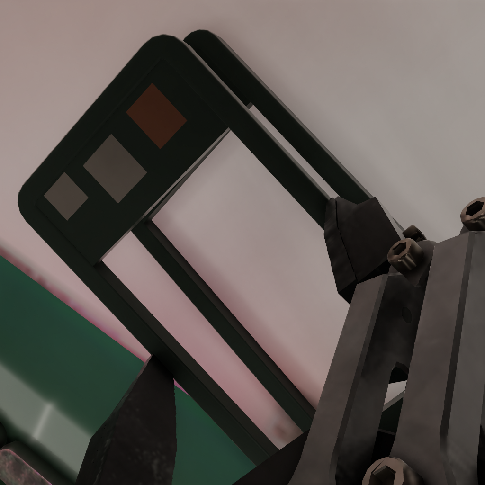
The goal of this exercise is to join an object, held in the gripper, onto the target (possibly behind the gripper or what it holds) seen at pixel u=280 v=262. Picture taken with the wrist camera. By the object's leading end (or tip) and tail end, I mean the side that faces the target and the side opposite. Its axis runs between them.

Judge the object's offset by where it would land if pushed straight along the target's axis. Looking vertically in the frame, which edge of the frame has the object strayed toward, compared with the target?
The bottom edge

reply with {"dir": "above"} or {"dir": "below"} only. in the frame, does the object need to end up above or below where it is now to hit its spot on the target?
{"dir": "above"}

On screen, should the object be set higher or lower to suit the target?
higher

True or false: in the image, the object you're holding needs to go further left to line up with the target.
True

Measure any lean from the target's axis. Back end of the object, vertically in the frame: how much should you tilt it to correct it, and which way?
3.3°, up

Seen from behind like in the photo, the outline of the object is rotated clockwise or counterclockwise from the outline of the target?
clockwise

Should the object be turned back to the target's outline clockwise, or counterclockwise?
counterclockwise

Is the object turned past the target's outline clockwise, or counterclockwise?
clockwise

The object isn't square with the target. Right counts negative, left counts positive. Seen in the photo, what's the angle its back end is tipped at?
-9.5°

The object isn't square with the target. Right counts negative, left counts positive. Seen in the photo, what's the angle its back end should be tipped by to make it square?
9.5°
